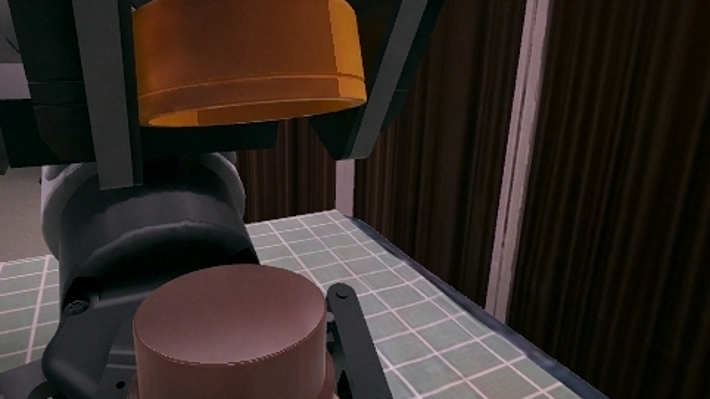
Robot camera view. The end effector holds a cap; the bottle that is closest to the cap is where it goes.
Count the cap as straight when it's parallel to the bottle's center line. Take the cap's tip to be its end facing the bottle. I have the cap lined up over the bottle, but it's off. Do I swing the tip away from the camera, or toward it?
Away from the camera.

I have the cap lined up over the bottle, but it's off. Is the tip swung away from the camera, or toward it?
Toward the camera.

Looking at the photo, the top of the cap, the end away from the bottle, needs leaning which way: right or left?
right

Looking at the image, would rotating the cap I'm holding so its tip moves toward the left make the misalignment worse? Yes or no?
No

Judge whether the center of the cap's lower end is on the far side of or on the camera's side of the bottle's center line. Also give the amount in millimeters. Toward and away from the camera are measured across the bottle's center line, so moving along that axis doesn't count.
far side, 5.3 mm
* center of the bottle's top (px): [234, 304]
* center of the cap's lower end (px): [255, 114]
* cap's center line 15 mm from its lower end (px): [244, 28]
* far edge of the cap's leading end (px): [254, 122]
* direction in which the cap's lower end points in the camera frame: [0.11, 0.99, 0.07]
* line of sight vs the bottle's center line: 59°
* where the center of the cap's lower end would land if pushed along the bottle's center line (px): [259, 287]
